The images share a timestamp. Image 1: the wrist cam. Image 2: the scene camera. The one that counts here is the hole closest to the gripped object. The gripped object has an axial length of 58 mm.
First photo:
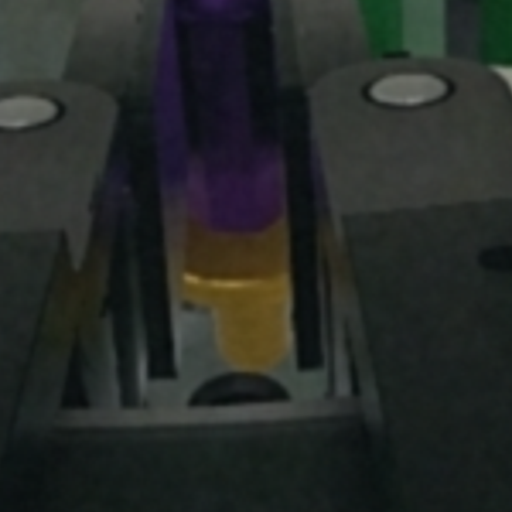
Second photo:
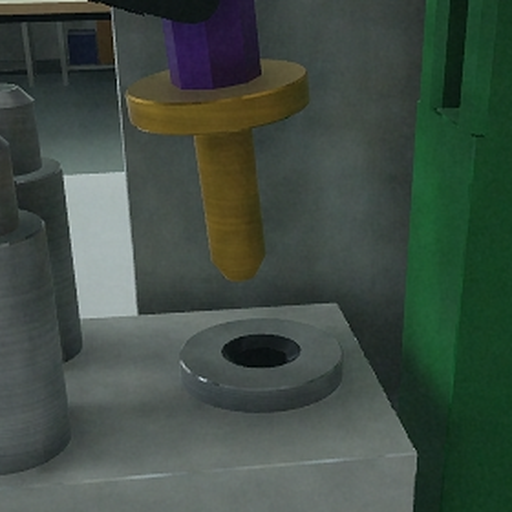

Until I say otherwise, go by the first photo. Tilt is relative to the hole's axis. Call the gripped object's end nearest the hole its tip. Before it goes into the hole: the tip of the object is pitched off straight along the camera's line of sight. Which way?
Away from the lens

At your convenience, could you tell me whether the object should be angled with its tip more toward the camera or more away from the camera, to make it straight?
Toward

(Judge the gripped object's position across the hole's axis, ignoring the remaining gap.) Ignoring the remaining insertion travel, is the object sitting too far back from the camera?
No.

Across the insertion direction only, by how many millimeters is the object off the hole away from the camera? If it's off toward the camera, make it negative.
-4.7 mm

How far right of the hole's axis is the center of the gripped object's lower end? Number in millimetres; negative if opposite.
2.6

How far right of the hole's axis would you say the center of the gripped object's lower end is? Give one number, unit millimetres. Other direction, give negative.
2.6
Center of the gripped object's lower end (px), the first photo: (256, 356)
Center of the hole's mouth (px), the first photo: (239, 410)
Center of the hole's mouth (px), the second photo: (261, 350)
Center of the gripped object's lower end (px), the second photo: (241, 274)
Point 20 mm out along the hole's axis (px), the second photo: (259, 229)
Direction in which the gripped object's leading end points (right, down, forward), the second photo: [0.10, 0.86, 0.50]
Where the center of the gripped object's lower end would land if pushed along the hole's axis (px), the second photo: (243, 363)
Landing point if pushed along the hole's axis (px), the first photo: (264, 437)

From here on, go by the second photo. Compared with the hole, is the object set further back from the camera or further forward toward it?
Further forward
